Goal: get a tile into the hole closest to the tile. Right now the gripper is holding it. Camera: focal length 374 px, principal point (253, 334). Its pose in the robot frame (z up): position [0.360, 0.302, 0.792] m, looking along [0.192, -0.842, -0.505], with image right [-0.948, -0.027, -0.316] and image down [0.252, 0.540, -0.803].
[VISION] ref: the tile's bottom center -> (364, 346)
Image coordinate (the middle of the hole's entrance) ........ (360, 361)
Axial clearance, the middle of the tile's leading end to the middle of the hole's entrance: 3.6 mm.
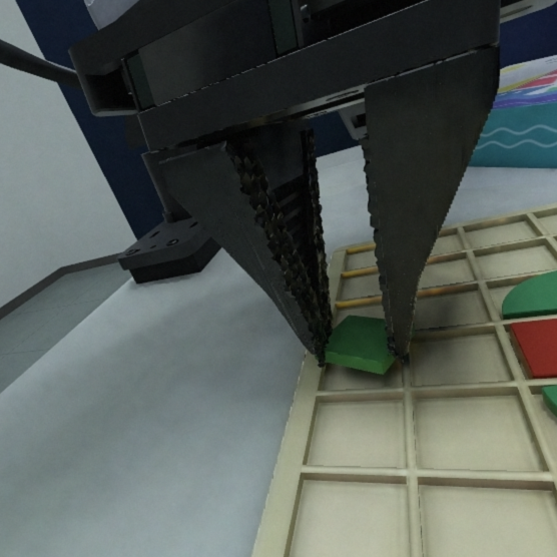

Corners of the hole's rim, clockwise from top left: (326, 342), (400, 334), (403, 386), (316, 390)
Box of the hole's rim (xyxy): [316, 334, 403, 390]
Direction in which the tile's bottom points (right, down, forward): [0.26, 0.85, 0.45]
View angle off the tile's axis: 57.8°
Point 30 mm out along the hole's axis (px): (343, 288)
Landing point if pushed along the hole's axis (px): (366, 354)
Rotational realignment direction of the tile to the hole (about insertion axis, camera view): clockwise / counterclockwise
counterclockwise
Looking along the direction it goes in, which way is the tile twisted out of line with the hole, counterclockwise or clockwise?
It's twisted 23.9° clockwise out of line.
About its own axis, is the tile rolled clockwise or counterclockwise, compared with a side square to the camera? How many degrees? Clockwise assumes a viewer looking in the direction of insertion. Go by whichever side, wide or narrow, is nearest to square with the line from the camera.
Clockwise, 31.2°
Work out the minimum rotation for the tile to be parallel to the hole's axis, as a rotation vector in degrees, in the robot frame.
[-4, 3, 0]
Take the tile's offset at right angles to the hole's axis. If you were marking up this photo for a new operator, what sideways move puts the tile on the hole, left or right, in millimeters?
Left, 3 mm
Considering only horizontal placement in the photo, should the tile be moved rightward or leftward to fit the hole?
It should be moved leftward.
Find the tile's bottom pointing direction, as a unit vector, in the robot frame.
[0.06, 0.07, -1.00]
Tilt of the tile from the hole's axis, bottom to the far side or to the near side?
Near side
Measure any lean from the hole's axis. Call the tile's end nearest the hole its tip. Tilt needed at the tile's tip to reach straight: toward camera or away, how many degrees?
Away, 4.6°
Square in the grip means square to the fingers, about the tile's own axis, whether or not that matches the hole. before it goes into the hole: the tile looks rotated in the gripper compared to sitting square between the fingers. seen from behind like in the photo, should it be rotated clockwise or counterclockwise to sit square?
counterclockwise
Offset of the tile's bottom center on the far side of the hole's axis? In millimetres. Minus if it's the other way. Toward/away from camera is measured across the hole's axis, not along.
3
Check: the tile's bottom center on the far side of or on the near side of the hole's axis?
Far side
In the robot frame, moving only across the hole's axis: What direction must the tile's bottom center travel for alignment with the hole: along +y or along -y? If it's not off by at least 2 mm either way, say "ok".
+y
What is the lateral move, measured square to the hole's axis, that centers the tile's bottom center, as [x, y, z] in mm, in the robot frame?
[2.9, 3.1, 0.0]
